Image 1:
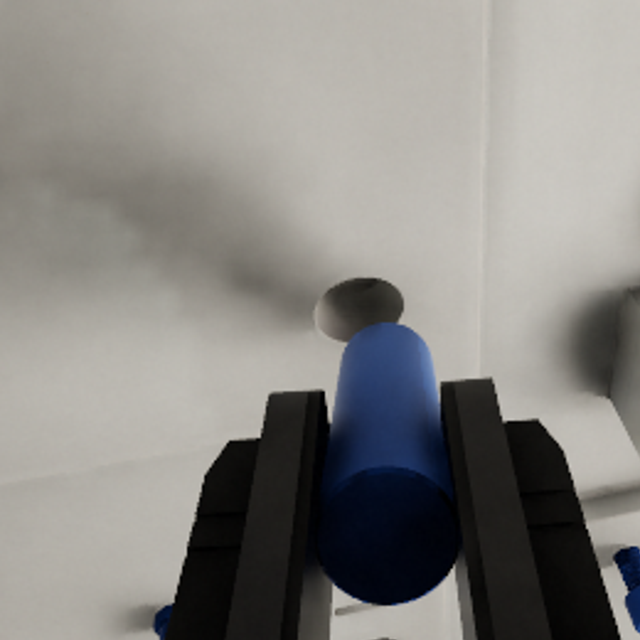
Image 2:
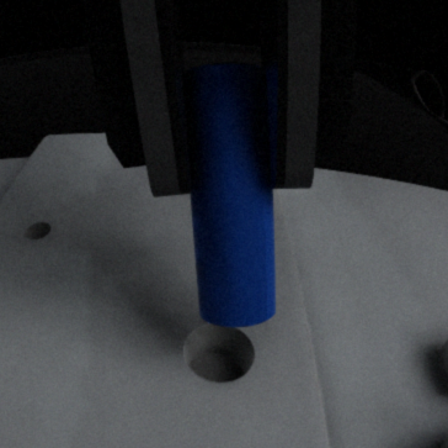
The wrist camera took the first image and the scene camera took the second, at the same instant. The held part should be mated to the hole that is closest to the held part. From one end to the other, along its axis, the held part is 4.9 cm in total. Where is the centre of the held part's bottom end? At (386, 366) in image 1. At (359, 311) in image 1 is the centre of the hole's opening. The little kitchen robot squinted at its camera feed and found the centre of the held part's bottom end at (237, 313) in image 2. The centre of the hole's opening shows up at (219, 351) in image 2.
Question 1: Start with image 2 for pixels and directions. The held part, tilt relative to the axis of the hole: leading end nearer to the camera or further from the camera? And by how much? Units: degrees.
28° nearer
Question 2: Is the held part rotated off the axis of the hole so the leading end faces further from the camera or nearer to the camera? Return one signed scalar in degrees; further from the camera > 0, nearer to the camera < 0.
-28
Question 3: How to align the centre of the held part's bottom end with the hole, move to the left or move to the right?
Left
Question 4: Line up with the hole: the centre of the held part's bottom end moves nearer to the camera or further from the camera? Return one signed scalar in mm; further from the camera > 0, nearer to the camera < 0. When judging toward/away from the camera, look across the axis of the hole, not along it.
-0.6
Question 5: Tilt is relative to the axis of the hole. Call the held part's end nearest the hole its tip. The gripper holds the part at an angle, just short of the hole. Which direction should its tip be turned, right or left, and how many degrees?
Left, 12 degrees
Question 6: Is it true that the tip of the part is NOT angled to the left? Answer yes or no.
yes
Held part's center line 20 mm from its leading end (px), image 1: (386, 418)
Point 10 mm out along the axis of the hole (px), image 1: (367, 352)
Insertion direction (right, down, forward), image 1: [-0.18, -0.54, 0.82]
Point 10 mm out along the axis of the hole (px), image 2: (223, 325)
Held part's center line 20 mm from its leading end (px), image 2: (232, 218)
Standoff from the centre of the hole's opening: 14.0 mm
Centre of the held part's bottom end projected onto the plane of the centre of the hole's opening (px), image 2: (230, 351)
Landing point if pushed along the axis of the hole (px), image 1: (373, 308)
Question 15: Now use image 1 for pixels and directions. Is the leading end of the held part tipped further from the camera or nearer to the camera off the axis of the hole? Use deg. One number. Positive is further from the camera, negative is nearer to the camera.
29
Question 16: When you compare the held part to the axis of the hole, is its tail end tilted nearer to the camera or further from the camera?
Nearer
